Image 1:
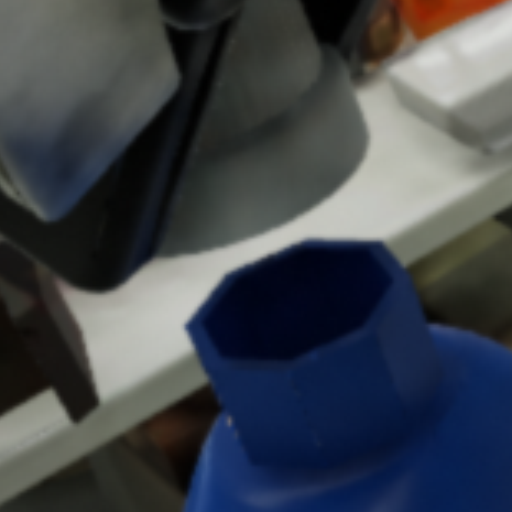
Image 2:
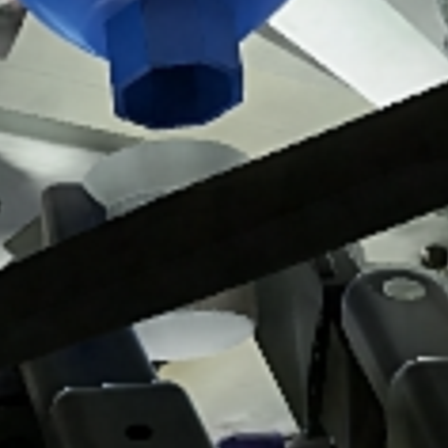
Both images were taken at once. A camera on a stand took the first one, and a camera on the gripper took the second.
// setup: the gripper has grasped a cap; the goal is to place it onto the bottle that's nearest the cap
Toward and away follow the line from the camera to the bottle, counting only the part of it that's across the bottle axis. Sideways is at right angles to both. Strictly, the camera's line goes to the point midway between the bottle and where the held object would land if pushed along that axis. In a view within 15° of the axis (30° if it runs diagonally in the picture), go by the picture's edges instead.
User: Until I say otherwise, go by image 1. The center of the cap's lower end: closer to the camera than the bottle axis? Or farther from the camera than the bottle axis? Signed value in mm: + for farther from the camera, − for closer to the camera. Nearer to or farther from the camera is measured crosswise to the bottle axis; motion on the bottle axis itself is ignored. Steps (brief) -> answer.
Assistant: Image 1: leading end at (225, 178), bottle at (297, 301)
Image 2: leading end at (169, 180), bottle at (178, 95)
Let g be the gap along the axis, d the offset away from image 1's camera, and s the offset to the right in image 1
s ≈ -1.7 mm
In image 1 it looks 11.8 mm out along the axis: 0.85 g + 0.53 d = 11.8
In image 2 it looks -2.9 mm across the axis (right is positive): -0.81 d - 0.58 s = -2.9
Solving: g = 10.9 mm, d = 4.8 mm
=> 4.8
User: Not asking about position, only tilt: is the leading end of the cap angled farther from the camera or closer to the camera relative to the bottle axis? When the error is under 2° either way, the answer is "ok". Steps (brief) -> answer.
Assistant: Leading end at (225, 178)
10 mm back along its center line: (182, 74)
If it were straight, that would be at (183, 75)
The difference has a component of 0.2 px farther from the camera
At about 5.0 px/mm, that's 0.2 / 5.0 = 0.0 mm
Its rear end leans asin(0.0 / 10) = 0° that way
=> ok
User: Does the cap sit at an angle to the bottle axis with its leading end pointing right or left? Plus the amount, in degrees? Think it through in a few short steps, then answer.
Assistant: Leading end at (225, 178)
10 mm back along its center line: (182, 74)
If it were straight, that would be at (183, 75)
The difference has a component of 0.2 px left
At about 12.69 px/mm, that's 0.2 / 12.69 = 0.0 mm
Its rear end leans asin(0.0 / 10) = 0° that way
=> 0°
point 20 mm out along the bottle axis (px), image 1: (217, 100)
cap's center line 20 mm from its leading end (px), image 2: (185, 313)
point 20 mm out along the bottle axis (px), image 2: (196, 223)
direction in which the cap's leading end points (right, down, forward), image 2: [-0.02, -0.87, 0.49]
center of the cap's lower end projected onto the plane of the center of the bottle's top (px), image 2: (160, 113)
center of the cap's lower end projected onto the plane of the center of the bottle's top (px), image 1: (267, 281)
